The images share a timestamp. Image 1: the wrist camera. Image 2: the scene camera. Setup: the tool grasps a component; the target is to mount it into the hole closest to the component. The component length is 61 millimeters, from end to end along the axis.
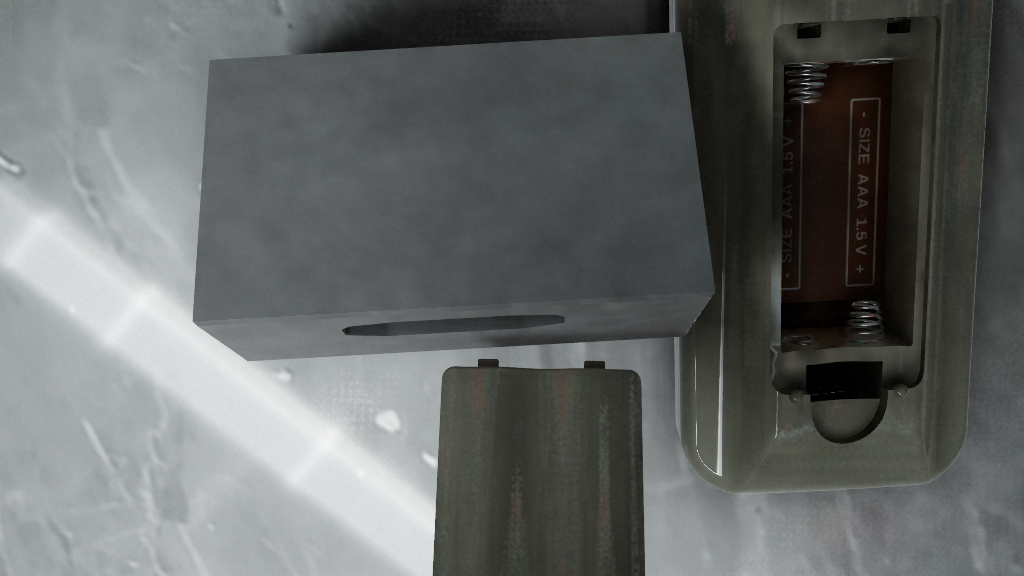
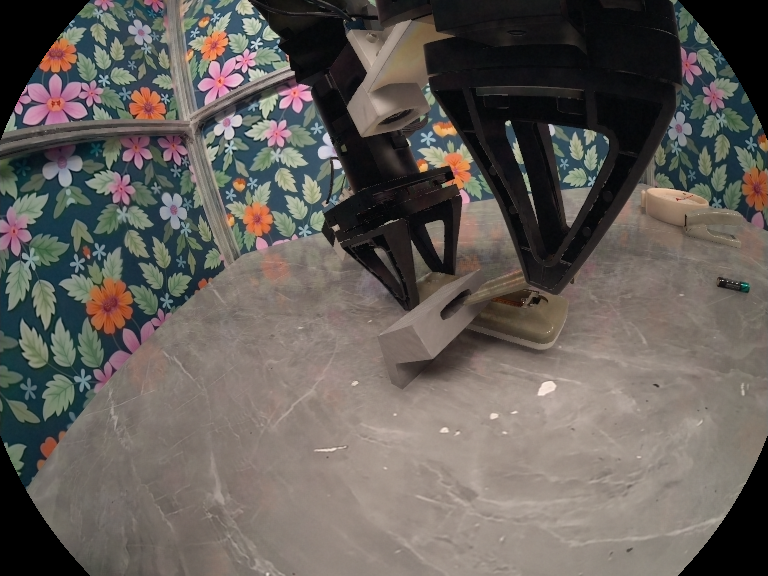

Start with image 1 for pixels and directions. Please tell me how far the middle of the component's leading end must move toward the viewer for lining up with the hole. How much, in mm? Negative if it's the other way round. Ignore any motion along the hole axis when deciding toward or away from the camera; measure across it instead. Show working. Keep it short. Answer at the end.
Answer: Image 1: leading end at (541, 358), hole at (454, 325)
Image 2: leading end at (474, 294), hole at (457, 303)
Let g be the gap along the axis, d the offset away from image 1's camera, and s the offset to the right in image 1
s ≈ 10.7 mm
In image 1 it looks 4.5 mm out along the axis: 0.96 g + 0.27 d - 0.01 s = 4.5
In image 2 it looks -1.5 mm across the axis (down is positive): 0.97 d - 0.24 s = -1.5
Solving: g = 4.5 mm, d = 1.1 mm
Answer: 1.1
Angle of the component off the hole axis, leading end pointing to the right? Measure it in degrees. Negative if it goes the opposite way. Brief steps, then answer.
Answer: Leading end at (541, 358)
20 mm back along its center line: (539, 525)
If it were straight, that would be at (552, 525)
The difference has a component of 12.8 px to the left
At about 8.5 px/mm, that's 12.8 / 8.5 = 1.5 mm
Its rear end leans asin(1.5 / 20) = 4° that way, so its leading end points to the right
Answer: 4
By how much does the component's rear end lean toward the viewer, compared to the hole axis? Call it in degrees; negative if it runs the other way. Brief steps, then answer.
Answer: If it were straight, the component would be seen about 77° from end-on
It's seen about 78° from end-on
Its rear end leans 78 - 77 = 1° away from the viewer, so its leading end points toward the viewer
Answer: -1
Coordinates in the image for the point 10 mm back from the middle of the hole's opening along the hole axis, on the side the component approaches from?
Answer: (456, 405)
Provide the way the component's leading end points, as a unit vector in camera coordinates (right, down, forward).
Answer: [0.02, -0.96, 0.28]
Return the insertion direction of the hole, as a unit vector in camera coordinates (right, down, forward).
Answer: [-0.05, -0.95, 0.31]
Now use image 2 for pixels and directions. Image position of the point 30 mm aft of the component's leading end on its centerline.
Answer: (517, 279)
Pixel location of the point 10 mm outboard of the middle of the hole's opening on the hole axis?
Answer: (470, 298)
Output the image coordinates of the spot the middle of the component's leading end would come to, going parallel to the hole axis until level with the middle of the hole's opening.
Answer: (469, 296)
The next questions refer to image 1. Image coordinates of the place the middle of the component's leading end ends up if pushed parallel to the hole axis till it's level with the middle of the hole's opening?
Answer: (539, 323)
